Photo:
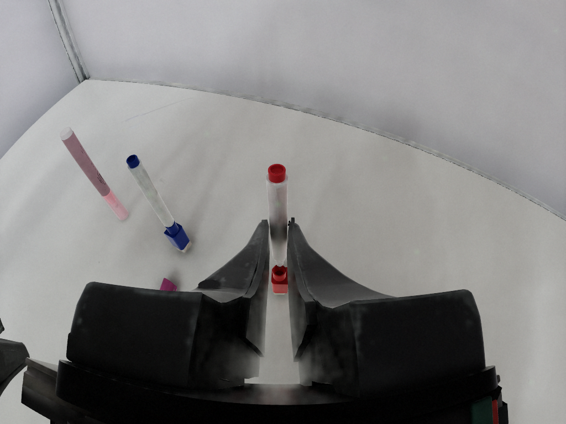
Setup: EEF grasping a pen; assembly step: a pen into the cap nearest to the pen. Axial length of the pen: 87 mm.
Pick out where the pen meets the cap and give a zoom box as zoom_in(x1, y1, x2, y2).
zoom_in(230, 220, 330, 320)
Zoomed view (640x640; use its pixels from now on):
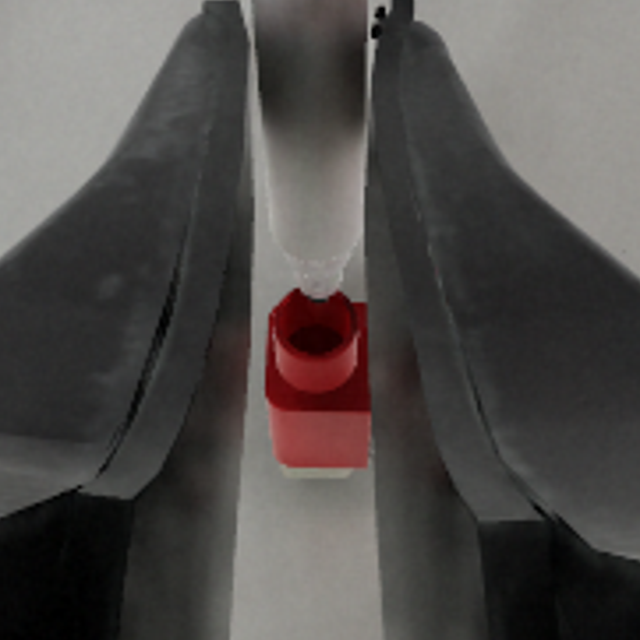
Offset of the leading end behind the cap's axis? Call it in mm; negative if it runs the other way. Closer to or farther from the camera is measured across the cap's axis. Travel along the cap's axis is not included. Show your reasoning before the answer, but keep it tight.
Leading end at (319, 294), cap at (315, 321)
Gap along the axis ≈ 1.3 mm
Pushed straight in, it lands at (319, 299)
Its miss has a component of 22.4 px away from the viewer
Scale that way ≈ 8.66 px/mm
Offset = 22.4 / 8.66 = 2.6 mm
So: 2.6
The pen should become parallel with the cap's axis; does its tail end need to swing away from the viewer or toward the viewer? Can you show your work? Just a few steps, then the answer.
If it were straight, the pen would be seen about 22° from end-on
It's seen about 27° from end-on
Its tail end leans 27 - 22 = 5° away from the viewer, so its leading end points toward the viewer
So: toward
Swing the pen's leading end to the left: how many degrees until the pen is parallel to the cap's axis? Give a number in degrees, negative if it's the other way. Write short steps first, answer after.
Leading end at (319, 294)
50 mm back along its center line: (309, 13)
If it were straight, that would be at (317, 58)
The difference has a component of 6.8 px to the left
At about 12.4 px/mm, that's 6.8 / 12.4 = 0.5 mm
Its tail end leans asin(0.5 / 50) = 1° that way, so its leading end points to the right
So: 1
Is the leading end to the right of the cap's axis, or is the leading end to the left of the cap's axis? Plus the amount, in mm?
right, 0.4 mm
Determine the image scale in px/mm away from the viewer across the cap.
8.7
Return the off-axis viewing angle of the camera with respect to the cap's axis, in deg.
21 degrees
